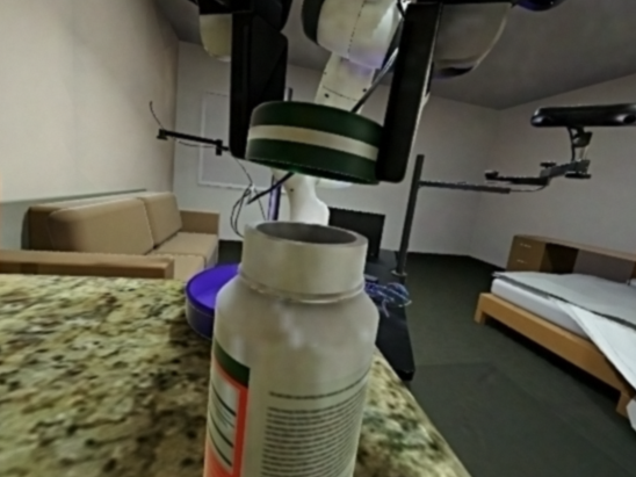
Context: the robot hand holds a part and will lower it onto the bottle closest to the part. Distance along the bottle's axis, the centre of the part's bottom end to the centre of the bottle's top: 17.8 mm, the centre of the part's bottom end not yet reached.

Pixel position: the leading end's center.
(312,173)
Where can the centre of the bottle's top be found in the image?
(306,231)
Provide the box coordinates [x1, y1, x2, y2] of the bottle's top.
[245, 220, 368, 247]
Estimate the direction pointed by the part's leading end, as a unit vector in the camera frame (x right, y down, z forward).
[-0.19, 0.97, 0.13]
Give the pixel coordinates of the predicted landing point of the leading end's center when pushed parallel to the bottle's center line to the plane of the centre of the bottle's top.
(305,231)
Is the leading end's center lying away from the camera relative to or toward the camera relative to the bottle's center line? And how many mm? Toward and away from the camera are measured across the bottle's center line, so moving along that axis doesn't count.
0 mm
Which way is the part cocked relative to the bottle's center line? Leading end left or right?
left
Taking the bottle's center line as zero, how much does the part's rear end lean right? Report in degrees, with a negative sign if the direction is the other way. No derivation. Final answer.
4
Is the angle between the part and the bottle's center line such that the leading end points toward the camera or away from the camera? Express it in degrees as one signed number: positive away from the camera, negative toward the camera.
-1
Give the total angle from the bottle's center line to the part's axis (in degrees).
4°
